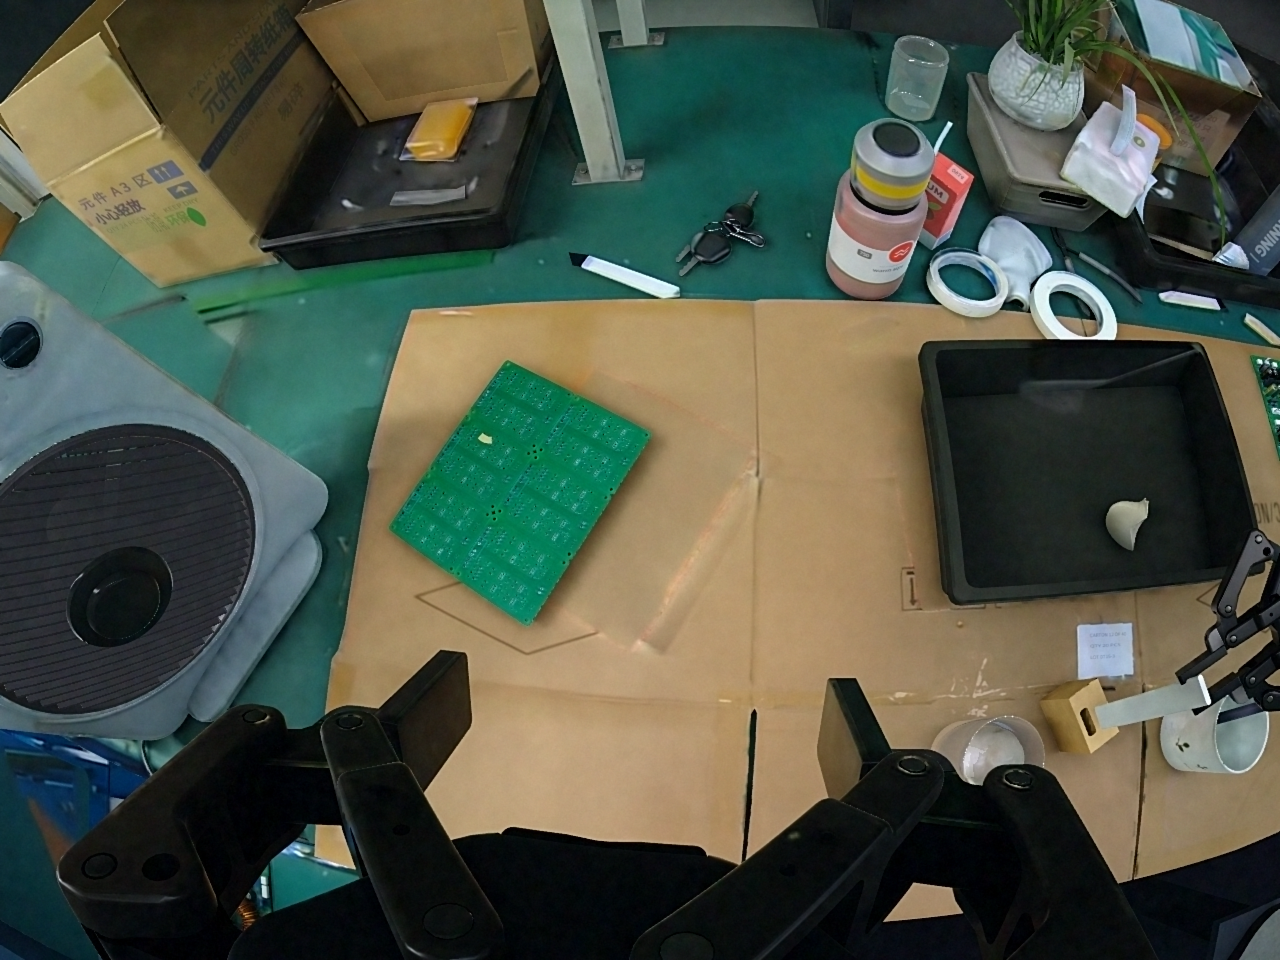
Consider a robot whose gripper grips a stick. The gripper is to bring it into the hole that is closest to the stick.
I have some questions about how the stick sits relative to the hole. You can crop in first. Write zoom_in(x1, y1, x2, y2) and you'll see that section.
zoom_in(1060, 680, 1160, 780)
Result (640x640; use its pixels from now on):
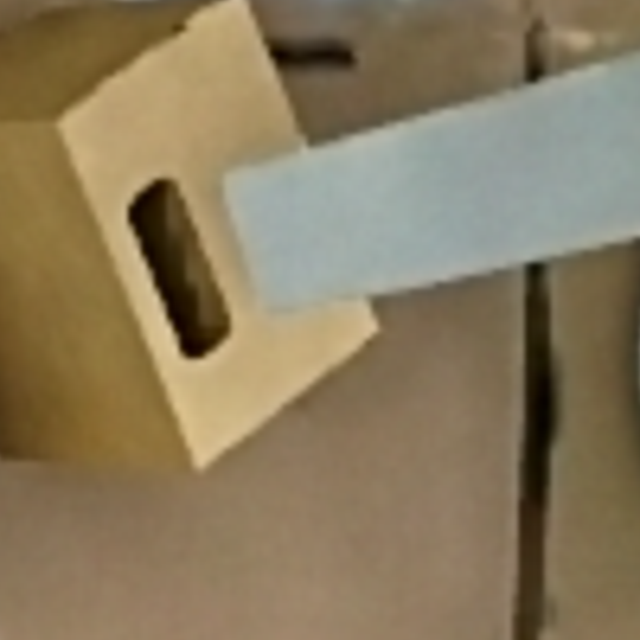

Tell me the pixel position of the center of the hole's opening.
(180, 269)

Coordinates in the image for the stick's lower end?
(252, 243)

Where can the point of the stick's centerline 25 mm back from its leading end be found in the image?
(343, 219)

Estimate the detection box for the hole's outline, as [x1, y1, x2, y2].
[127, 177, 232, 360]

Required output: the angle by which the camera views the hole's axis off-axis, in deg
33

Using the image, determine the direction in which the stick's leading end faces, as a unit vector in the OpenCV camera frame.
[0.19, 0.44, 0.88]

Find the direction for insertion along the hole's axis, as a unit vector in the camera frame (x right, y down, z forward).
[0.12, 0.34, 0.93]

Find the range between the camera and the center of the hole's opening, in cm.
59.3 cm

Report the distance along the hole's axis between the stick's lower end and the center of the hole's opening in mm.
21.4 mm

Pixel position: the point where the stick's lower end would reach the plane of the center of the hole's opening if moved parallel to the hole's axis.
(167, 245)

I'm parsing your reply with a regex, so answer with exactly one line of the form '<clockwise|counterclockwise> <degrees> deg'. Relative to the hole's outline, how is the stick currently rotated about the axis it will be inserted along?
clockwise 11 deg

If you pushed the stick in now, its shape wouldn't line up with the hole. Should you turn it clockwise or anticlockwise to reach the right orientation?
Turn it anticlockwise.

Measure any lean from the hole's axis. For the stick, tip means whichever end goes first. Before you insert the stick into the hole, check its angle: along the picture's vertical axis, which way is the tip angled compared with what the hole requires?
Down

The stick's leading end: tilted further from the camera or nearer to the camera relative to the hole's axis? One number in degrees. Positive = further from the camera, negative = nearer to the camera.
5

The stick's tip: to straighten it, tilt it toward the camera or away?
Toward, by 5°.

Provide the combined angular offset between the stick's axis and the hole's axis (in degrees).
8
